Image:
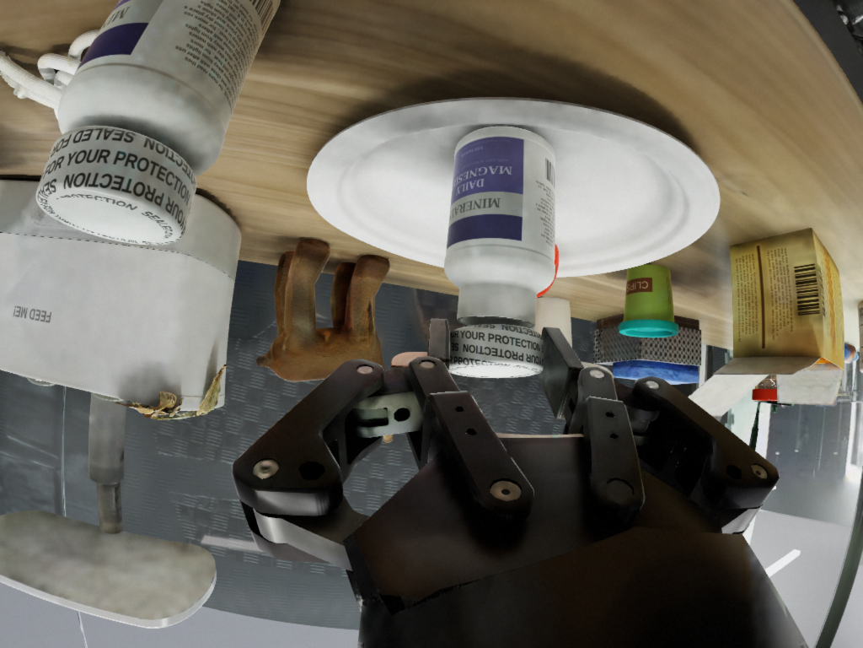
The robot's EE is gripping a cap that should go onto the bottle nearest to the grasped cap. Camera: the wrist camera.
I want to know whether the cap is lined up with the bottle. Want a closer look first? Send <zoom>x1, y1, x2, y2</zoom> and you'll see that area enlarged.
<zoom>420, 270, 590, 440</zoom>
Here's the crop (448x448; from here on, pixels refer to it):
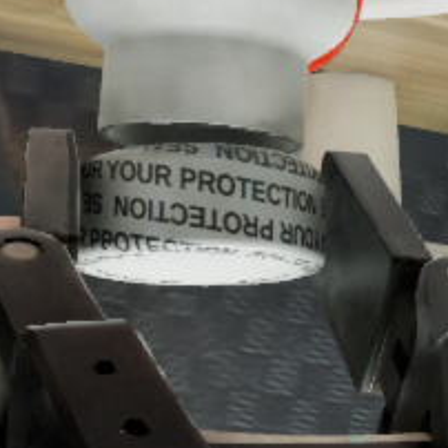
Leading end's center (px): (197, 172)
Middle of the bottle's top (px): (200, 141)
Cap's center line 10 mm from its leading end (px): (196, 235)
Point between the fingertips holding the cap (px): (192, 196)
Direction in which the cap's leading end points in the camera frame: [0.04, -0.97, 0.25]
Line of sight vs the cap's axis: 77 degrees
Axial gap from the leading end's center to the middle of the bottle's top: 4.5 mm
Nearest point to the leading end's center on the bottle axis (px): (198, 170)
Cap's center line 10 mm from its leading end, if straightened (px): (192, 236)
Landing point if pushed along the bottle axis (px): (199, 143)
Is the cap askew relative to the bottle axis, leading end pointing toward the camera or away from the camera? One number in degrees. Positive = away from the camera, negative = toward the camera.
6
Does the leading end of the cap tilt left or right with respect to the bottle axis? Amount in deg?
4 degrees left
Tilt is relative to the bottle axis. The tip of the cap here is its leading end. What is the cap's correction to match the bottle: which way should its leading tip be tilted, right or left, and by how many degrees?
Right, 4 degrees
